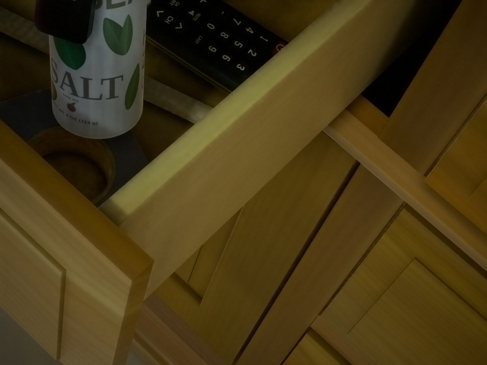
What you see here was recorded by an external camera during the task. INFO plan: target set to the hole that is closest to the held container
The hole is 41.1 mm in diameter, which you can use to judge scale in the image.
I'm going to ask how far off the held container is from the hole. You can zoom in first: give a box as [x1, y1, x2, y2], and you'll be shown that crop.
[0, 0, 290, 290]
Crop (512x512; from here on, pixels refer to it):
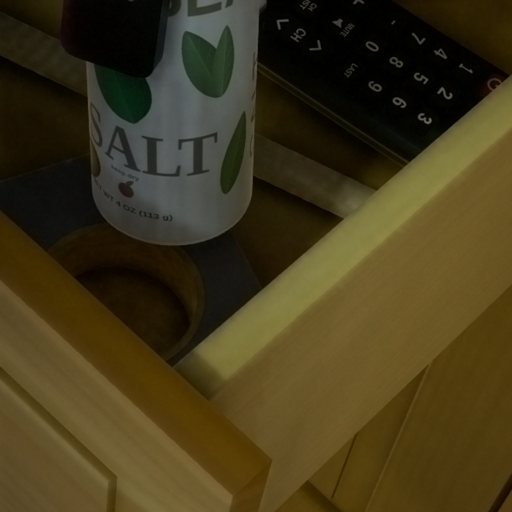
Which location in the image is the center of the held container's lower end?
(172, 193)
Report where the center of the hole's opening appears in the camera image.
(118, 295)
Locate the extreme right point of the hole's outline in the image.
(196, 303)
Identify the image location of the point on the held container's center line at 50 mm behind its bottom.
(172, 38)
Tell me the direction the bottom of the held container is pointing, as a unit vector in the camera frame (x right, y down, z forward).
[-0.11, 0.68, 0.73]
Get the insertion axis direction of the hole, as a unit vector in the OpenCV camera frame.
[-0.20, 0.47, 0.86]
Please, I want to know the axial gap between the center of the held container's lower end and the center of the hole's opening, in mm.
23.8 mm
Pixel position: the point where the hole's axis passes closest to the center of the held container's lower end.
(121, 249)
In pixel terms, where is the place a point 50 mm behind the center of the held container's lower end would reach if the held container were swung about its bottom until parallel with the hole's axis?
(186, 77)
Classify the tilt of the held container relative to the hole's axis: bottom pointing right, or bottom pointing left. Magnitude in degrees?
right, 5 degrees
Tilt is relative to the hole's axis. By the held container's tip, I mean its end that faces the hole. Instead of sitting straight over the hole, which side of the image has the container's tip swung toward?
Right
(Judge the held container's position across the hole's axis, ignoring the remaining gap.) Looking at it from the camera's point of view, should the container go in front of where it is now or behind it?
front
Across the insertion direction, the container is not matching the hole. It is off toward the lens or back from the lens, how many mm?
Back from the lens, 18.1 mm.
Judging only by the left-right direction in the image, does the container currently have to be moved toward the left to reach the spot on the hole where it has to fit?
Yes
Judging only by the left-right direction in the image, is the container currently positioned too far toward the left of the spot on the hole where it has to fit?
No
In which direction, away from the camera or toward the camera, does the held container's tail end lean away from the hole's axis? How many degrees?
away, 14 degrees
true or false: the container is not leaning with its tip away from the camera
true
